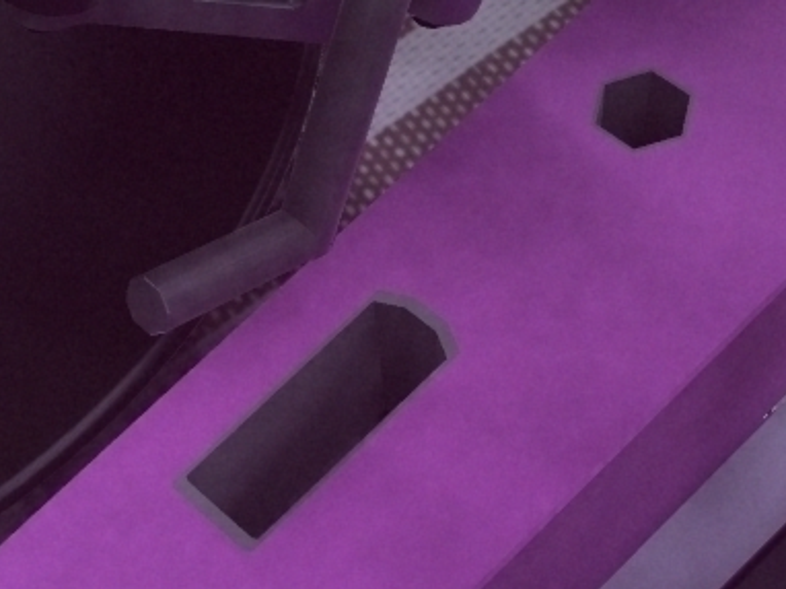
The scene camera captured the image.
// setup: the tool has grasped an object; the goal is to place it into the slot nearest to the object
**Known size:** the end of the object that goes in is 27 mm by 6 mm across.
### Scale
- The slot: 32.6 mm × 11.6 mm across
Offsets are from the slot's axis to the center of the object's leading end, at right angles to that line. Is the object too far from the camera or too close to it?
Too far from the camera, by 6 mm.
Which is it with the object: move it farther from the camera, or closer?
Move it closer to the camera, 6 mm.
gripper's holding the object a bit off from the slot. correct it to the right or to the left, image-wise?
to the right
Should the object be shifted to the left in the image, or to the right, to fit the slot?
It should be shifted to the right.
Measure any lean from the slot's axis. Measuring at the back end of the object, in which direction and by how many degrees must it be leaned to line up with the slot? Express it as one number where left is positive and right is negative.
+22°
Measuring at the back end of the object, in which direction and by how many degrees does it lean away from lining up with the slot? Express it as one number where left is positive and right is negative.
-22°
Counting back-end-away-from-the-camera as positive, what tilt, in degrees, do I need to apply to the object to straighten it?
-16 degrees
